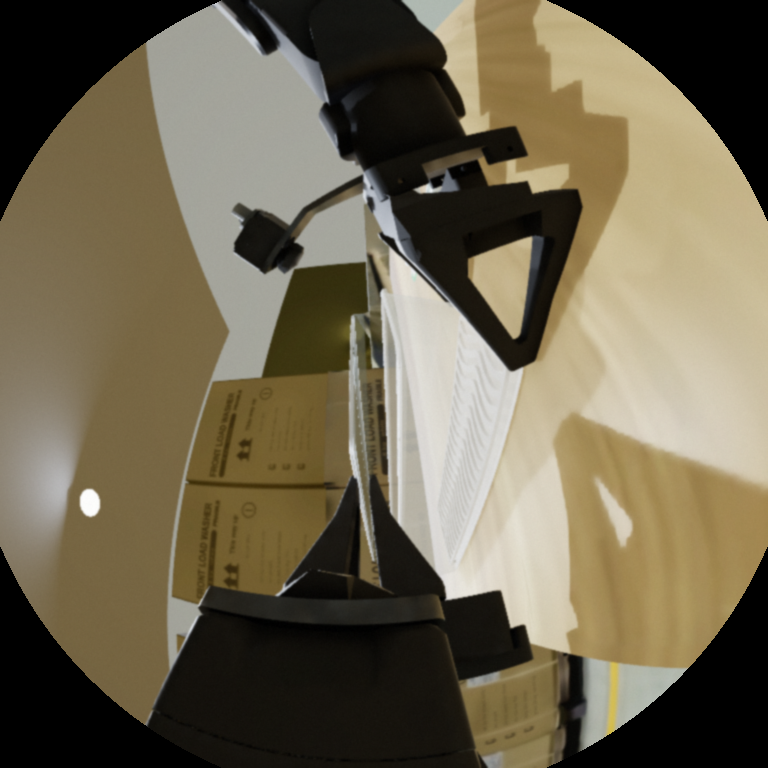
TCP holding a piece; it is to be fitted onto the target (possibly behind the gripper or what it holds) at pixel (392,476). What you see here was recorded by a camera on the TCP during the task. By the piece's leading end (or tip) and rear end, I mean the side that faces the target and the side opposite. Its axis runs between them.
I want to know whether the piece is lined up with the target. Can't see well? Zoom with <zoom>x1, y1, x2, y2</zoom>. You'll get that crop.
<zoom>160, 150, 630, 620</zoom>
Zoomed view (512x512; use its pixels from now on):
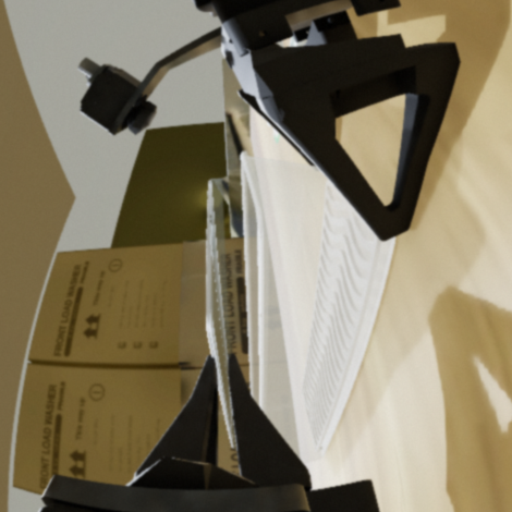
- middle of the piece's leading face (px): [232, 357]
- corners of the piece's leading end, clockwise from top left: [222, 174], [233, 366], [239, 448], [228, 326]
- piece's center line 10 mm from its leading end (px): [221, 358]
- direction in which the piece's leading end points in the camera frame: [1.00, -0.05, 0.05]
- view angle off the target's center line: 88 deg
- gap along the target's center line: 16 mm
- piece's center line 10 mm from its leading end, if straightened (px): [221, 358]
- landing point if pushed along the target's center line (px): [251, 356]
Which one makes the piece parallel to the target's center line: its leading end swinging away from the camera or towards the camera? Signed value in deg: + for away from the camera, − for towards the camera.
-1
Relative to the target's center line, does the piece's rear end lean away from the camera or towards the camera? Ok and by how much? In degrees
towards, 1 deg
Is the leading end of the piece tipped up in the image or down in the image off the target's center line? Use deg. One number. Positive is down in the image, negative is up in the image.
0
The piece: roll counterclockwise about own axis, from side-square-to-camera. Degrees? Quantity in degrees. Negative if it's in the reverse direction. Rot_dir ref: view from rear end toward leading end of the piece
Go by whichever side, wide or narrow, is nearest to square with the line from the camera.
+26
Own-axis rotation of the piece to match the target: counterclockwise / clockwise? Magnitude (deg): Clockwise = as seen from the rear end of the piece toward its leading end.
counterclockwise, 14 deg
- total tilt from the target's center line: 1 deg
